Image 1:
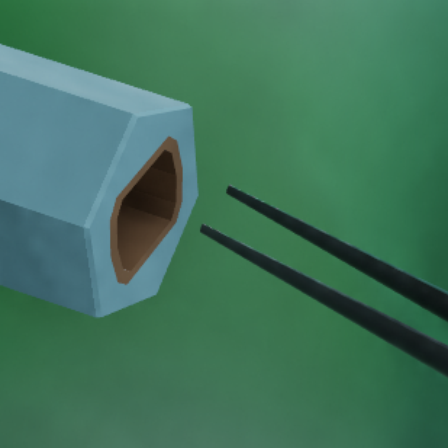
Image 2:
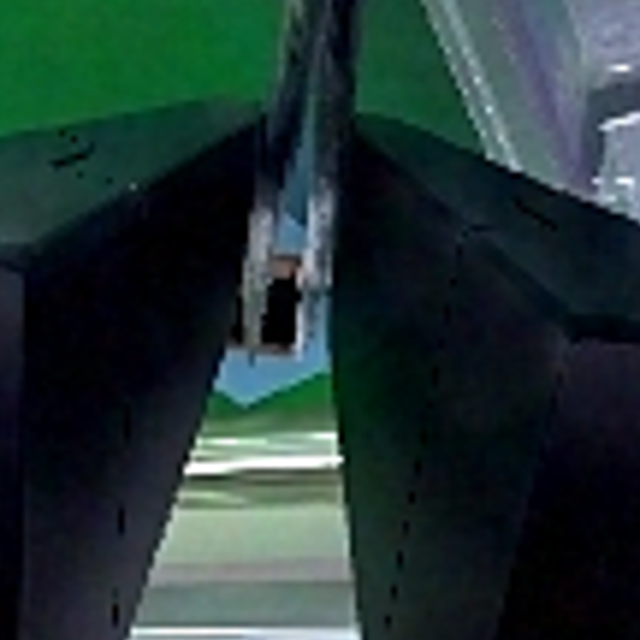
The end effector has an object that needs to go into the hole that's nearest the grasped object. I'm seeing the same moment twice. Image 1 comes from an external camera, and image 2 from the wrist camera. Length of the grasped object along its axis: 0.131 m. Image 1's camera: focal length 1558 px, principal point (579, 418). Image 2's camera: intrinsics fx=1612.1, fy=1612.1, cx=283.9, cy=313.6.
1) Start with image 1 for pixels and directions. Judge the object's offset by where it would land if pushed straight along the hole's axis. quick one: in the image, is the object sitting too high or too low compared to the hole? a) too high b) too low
a
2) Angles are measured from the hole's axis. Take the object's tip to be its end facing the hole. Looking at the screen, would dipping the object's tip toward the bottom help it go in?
Yes
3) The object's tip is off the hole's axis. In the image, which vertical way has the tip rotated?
Up
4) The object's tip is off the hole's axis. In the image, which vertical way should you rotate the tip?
Down
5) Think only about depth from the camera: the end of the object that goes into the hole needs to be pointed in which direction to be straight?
Away from the camera
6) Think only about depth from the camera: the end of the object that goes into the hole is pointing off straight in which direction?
Toward the camera
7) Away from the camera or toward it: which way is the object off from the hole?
toward
